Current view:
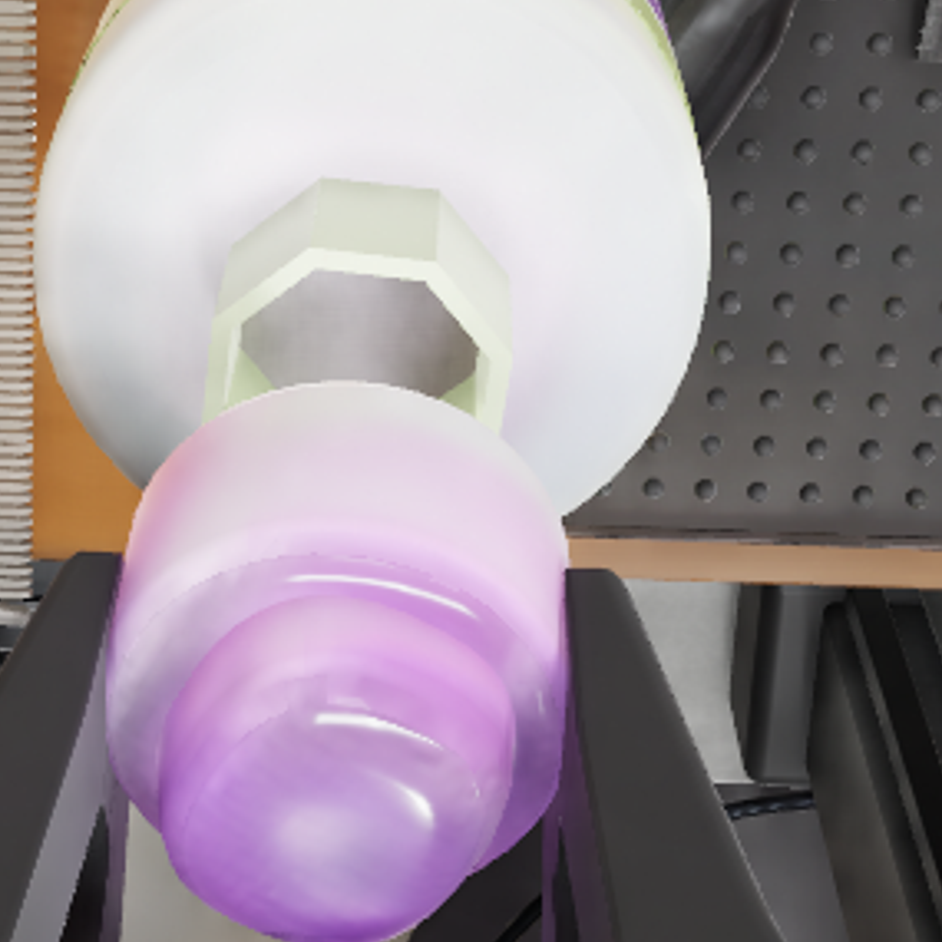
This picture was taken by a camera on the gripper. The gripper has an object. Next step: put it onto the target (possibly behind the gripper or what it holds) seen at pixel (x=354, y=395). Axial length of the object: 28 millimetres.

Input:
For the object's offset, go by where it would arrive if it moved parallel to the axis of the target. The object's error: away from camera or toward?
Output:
Away from the camera.

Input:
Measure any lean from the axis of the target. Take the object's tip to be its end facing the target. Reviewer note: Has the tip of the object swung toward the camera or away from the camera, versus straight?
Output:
The tip has swung 6° toward the camera.
